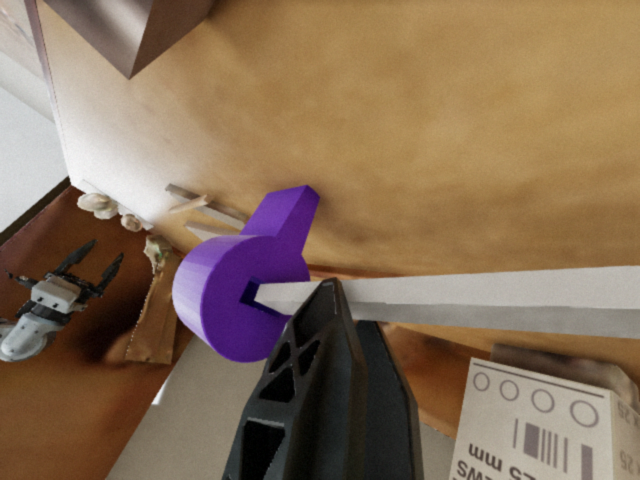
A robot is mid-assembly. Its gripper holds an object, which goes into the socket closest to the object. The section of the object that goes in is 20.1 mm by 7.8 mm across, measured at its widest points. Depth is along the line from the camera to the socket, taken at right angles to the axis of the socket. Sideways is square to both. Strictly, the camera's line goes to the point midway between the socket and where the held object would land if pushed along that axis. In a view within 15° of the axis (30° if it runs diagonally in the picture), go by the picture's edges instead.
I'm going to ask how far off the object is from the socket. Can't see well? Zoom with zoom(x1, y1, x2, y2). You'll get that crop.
zoom(220, 210, 430, 420)
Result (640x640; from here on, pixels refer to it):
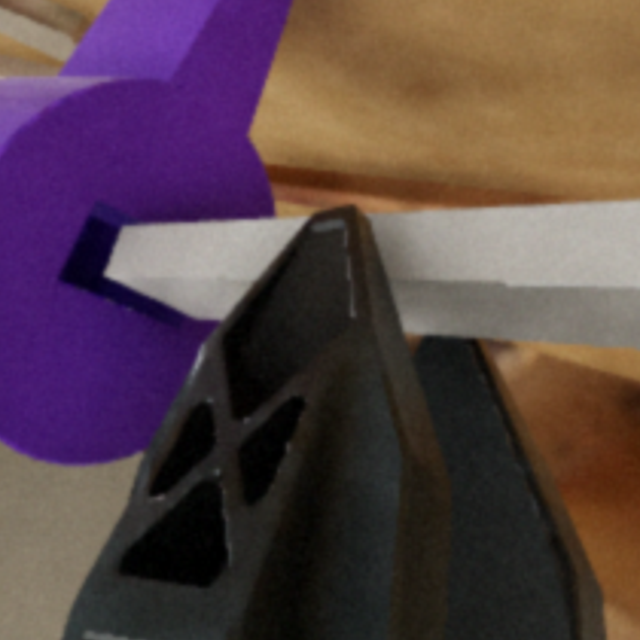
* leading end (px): (160, 273)
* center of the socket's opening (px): (140, 267)
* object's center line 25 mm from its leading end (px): (278, 276)
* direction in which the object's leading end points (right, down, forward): [-0.76, 0.14, 0.63]
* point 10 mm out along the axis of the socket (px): (176, 280)
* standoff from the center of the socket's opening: 5 mm
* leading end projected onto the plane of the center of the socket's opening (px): (142, 267)

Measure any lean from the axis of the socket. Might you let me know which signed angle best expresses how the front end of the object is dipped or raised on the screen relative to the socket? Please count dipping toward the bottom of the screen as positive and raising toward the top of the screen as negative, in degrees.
+11°

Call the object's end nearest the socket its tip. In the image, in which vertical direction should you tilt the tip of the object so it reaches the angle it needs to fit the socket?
Up

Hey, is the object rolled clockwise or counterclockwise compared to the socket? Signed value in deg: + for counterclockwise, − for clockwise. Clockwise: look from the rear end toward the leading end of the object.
-1

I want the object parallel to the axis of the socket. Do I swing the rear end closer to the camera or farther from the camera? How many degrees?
1° closer

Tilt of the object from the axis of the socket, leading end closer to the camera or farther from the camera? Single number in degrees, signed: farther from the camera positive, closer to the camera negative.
-1

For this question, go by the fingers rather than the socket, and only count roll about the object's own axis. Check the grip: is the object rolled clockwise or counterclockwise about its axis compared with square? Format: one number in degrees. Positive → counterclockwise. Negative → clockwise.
7

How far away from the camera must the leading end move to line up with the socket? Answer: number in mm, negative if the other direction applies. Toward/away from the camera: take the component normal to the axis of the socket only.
0
